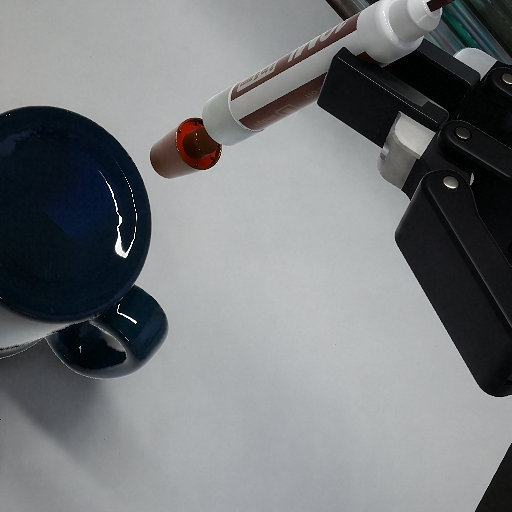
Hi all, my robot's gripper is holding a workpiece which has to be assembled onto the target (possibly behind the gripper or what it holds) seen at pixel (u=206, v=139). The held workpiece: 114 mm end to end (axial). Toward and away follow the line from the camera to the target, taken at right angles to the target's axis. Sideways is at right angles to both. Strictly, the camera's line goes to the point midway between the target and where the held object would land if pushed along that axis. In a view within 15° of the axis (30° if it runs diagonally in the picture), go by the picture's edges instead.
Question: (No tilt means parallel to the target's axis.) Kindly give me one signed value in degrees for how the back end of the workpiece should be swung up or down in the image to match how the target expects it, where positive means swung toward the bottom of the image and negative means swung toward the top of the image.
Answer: +2°
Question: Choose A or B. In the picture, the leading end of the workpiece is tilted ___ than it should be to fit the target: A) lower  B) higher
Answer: A
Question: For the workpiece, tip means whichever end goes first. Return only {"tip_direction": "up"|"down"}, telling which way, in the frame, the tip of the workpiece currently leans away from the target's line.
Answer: {"tip_direction": "down"}
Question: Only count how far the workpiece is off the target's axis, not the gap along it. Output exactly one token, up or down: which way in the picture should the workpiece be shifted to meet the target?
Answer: down
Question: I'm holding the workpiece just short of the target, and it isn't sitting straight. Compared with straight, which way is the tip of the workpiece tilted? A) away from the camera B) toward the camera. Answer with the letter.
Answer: B
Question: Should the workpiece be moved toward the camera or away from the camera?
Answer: away from the camera
